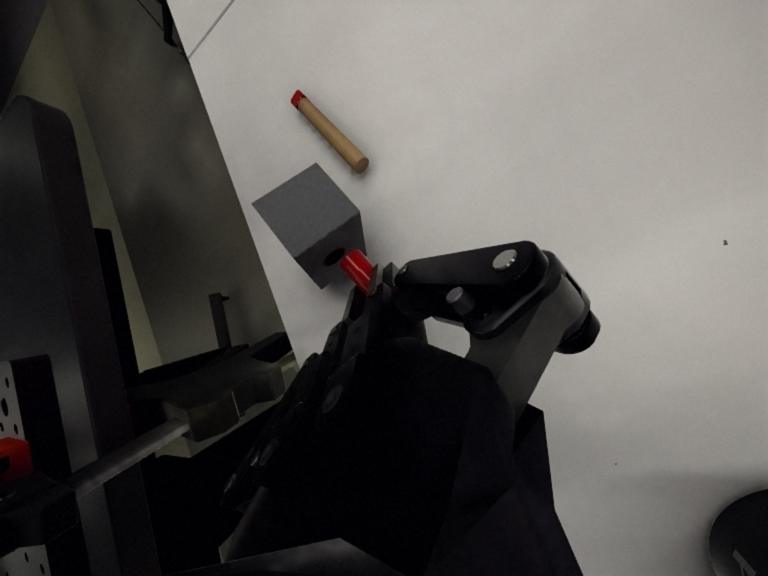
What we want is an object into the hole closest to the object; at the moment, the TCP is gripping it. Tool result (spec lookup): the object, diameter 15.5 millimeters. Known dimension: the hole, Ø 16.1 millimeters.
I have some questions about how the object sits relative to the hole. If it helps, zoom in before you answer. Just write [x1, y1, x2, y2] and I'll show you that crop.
[290, 210, 390, 310]
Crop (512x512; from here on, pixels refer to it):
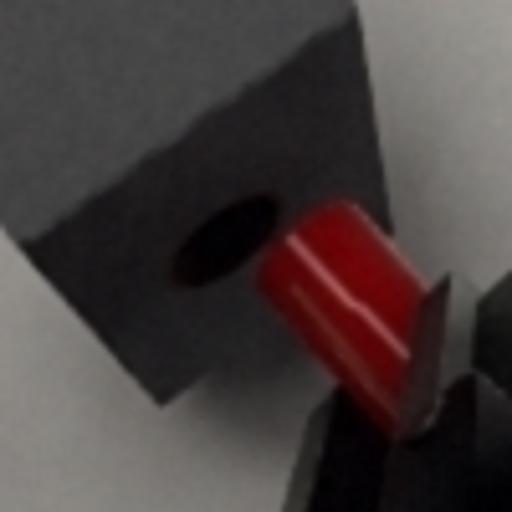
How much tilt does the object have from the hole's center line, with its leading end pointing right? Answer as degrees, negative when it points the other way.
-0.5
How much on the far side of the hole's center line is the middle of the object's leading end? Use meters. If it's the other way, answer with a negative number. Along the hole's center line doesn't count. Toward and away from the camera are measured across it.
-0.0026
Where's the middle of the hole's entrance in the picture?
(226, 243)
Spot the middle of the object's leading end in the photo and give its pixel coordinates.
(306, 245)
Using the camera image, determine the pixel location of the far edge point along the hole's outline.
(244, 262)
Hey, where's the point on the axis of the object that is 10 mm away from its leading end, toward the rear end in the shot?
(358, 306)
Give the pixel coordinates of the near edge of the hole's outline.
(206, 221)
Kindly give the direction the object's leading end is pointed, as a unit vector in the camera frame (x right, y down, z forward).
[-0.64, -0.75, 0.16]
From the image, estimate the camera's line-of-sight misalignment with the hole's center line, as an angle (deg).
65.5
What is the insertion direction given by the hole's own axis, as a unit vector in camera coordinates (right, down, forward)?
[-0.63, -0.75, 0.21]
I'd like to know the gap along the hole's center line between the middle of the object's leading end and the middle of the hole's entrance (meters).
0.0080
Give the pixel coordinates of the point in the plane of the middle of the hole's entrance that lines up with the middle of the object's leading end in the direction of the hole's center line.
(267, 198)
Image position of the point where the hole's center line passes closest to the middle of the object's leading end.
(264, 289)
